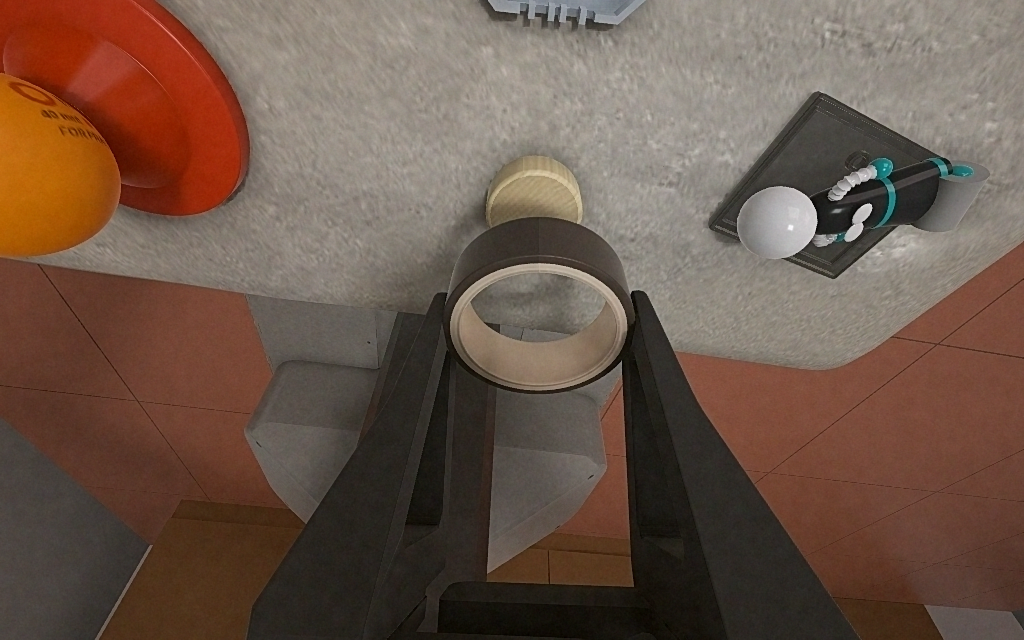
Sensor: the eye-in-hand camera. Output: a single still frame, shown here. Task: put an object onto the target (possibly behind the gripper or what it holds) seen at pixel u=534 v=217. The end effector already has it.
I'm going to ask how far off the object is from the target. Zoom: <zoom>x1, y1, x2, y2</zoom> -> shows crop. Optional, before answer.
<zoom>360, 70, 690, 400</zoom>
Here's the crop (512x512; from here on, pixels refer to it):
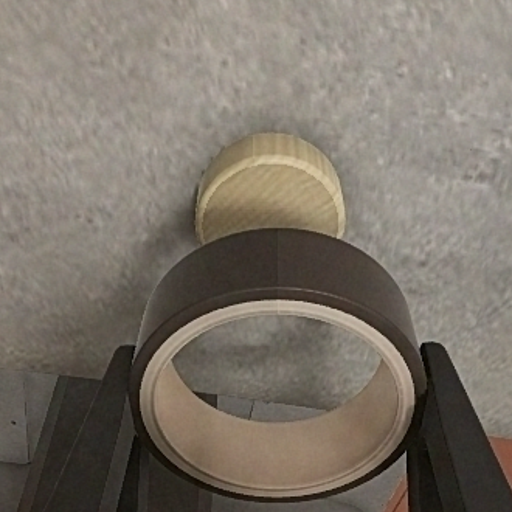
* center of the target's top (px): [270, 228]
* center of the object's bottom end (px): [275, 346]
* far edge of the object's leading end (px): [278, 438]
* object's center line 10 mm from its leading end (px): [275, 383]
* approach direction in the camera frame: [0.02, -0.70, 0.72]
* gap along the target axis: 0.0336 m
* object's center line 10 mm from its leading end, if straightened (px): [276, 384]
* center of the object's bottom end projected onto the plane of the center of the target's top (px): [271, 246]
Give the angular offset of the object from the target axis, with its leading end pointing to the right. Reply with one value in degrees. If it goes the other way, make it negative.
1
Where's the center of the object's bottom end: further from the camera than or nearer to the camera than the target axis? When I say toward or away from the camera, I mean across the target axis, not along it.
further
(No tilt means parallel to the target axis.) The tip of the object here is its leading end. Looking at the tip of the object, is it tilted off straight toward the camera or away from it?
Away
